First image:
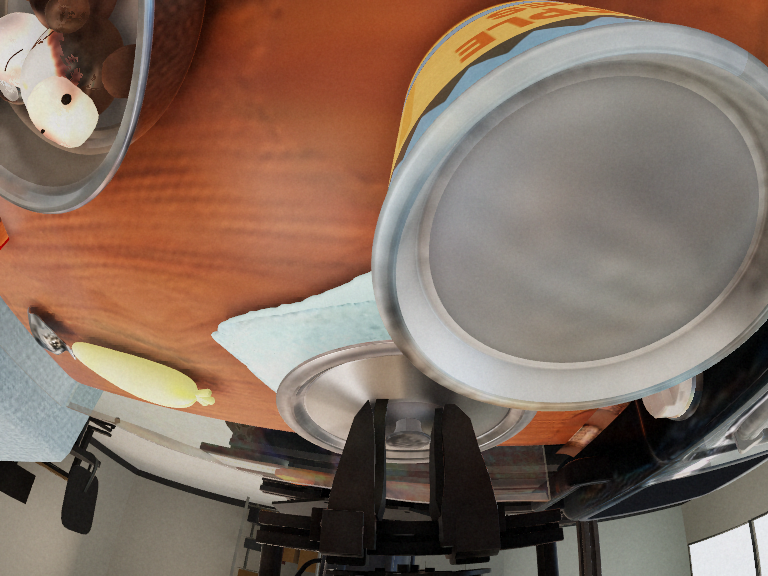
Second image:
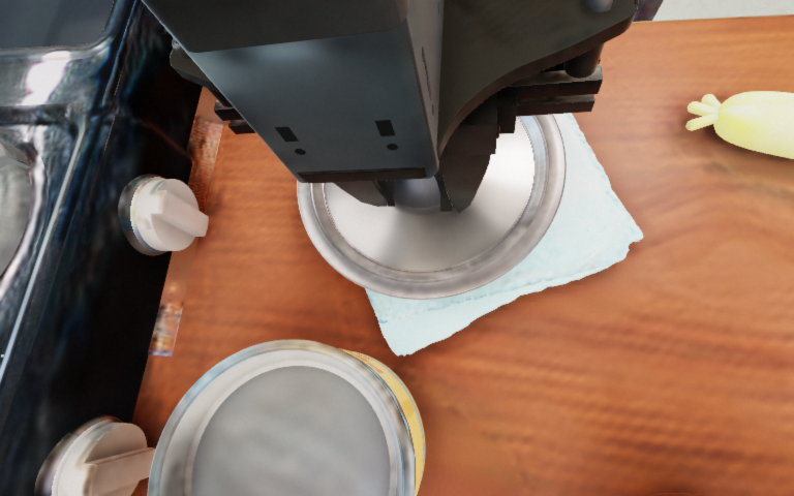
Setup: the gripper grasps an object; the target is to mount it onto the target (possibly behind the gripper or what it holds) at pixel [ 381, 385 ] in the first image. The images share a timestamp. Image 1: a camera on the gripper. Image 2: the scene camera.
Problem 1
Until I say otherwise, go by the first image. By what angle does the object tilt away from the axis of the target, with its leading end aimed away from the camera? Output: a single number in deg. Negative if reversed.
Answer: 1.0

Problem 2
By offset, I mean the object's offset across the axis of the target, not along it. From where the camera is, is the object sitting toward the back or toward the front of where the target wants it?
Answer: front

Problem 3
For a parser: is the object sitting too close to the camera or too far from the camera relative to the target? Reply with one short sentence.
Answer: It is too close to the camera.

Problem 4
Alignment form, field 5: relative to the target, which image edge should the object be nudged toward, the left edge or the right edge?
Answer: Left edge

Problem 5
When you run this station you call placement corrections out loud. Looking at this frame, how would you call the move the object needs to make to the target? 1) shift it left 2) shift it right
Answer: 1

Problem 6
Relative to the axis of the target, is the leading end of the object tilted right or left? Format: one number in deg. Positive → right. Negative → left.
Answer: -3.2

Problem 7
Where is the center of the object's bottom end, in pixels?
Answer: (408, 412)

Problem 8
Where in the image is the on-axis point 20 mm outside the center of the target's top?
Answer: (376, 429)

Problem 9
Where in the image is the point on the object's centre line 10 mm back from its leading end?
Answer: (408, 436)

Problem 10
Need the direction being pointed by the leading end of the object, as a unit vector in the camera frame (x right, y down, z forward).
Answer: [0.03, -0.70, 0.72]

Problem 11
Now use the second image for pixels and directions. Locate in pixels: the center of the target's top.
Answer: (455, 180)

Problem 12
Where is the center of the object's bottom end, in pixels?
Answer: (424, 169)

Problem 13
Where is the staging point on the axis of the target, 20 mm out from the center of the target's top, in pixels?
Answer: (454, 155)

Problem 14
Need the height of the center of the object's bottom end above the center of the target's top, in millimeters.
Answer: 12.8

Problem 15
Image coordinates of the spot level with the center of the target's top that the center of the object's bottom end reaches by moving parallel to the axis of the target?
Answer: (426, 184)

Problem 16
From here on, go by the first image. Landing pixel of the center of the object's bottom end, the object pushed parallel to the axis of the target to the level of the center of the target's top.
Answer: (410, 384)
